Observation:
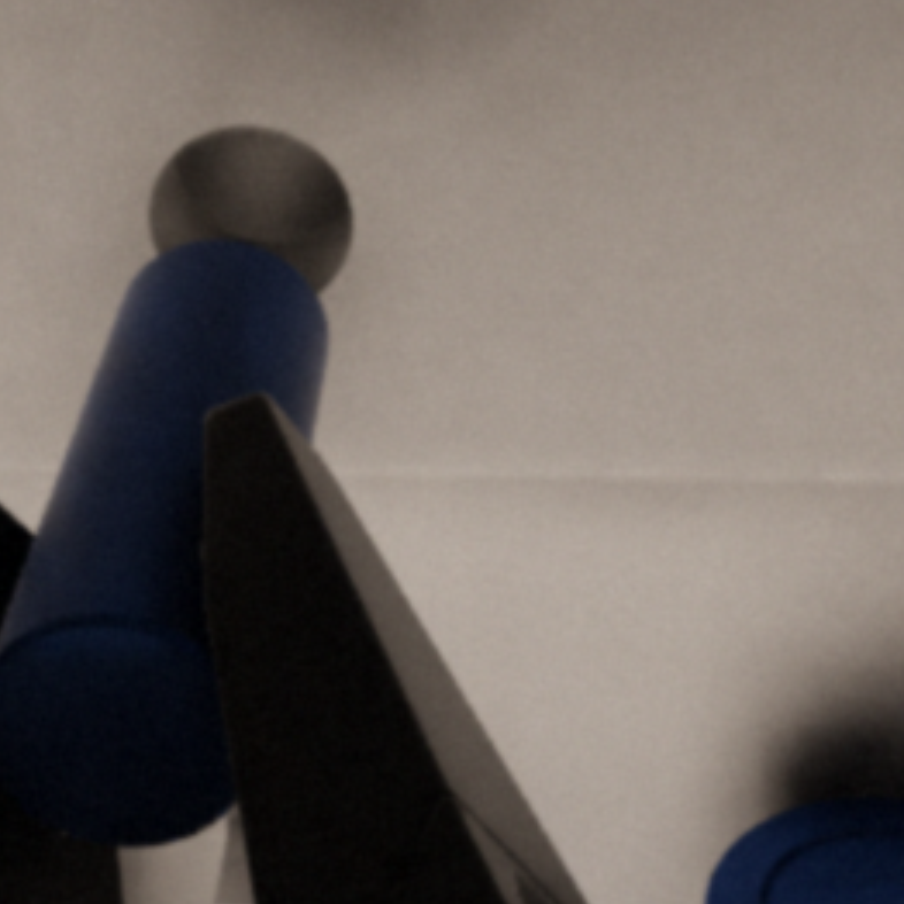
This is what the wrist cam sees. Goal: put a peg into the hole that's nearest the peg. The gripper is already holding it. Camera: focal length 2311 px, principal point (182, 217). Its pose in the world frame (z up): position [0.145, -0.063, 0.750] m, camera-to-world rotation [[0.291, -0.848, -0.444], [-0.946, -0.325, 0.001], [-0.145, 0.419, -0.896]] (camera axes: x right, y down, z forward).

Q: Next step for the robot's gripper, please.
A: It's lined up and straight, so guide it straight in.

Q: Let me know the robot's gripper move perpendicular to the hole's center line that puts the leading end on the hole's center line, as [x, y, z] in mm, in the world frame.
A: [-0.1, 0.3, 0.0]

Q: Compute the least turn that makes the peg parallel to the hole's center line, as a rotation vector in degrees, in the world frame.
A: [0, 0, 0]

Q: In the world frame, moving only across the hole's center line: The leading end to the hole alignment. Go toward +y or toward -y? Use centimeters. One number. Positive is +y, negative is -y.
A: 0.03

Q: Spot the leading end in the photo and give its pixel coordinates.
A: (223, 333)

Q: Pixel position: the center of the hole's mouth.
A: (250, 221)

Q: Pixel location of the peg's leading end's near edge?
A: (249, 241)

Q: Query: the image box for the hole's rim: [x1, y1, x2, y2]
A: [151, 127, 351, 311]

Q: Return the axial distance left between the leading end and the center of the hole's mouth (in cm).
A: 1.99

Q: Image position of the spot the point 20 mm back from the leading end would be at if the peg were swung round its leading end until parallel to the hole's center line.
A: (184, 471)

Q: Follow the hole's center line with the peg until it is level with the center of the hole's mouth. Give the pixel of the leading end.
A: (254, 221)

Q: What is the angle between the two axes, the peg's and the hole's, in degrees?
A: 0
